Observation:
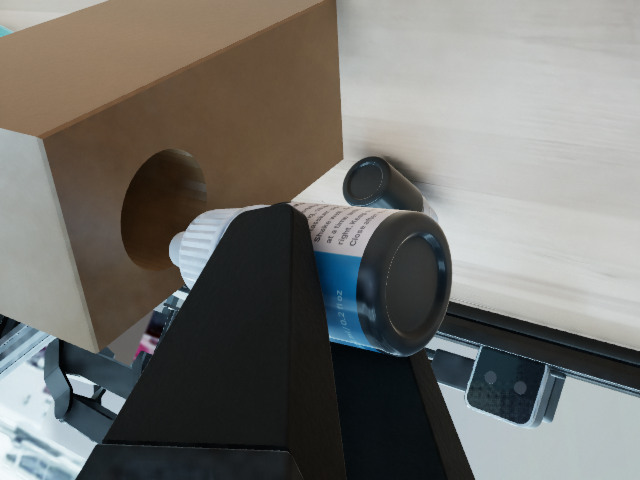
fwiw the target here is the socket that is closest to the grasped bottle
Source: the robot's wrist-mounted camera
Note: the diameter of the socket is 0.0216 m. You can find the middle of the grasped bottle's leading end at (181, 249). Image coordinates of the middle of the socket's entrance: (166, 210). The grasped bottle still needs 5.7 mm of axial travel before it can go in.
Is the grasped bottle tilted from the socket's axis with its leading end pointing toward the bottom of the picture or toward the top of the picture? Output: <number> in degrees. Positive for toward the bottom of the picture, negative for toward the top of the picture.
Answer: 6
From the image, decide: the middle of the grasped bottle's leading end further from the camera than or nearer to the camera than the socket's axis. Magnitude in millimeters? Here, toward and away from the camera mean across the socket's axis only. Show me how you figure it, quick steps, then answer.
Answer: Leading end at (181, 249), socket at (166, 210)
Gap along the axis ≈ 5.7 mm
Pushed straight in, it lands at (155, 241)
Its miss has a component of 1.9 px nearer to the camera
Scale that way ≈ 3.81 px/mm
Offset = 1.9 / 3.81 = 0.5 mm
Answer: 0.5 mm nearer
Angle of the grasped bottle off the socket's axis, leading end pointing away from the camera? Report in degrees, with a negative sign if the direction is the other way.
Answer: 12
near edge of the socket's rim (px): (124, 197)
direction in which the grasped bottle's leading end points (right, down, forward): [-0.76, -0.09, 0.64]
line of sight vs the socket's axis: 50°
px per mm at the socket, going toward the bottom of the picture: 5.8
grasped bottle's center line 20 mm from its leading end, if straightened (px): (279, 279)
